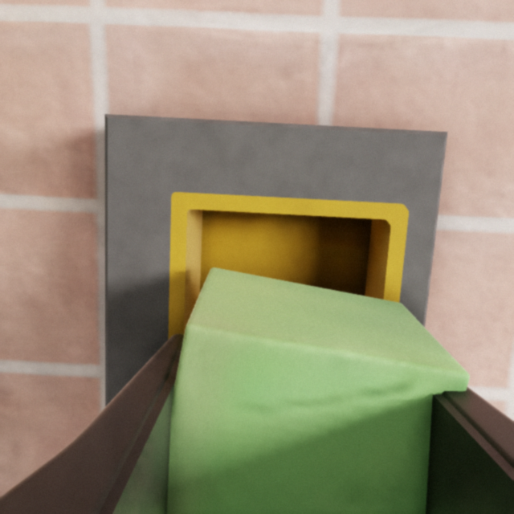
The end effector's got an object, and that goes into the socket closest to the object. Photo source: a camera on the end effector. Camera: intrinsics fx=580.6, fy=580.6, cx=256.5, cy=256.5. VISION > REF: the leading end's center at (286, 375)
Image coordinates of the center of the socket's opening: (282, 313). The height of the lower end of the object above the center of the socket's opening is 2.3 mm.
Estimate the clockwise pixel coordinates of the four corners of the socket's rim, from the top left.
(187, 208), (391, 220), (372, 412), (181, 400)
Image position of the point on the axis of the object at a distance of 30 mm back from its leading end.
(301, 470)
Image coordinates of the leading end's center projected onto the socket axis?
(282, 317)
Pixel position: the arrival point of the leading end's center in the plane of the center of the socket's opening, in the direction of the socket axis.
(286, 370)
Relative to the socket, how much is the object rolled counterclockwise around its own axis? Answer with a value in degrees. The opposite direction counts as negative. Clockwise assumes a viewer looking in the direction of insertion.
-8.4
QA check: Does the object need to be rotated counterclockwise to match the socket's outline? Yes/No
Yes
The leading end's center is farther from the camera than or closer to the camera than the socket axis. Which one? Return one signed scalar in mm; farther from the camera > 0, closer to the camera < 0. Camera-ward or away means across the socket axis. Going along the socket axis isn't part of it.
11
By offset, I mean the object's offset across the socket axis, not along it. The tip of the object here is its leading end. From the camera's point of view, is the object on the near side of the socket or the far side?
The far side.
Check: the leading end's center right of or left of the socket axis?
Right
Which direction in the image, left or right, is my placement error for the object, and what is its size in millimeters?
Right, 1 mm
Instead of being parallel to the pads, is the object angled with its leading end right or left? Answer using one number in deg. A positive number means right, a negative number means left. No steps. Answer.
0.0
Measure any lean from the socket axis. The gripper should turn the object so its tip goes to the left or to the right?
So the tip goes to the right.
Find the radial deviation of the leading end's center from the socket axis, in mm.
11 mm
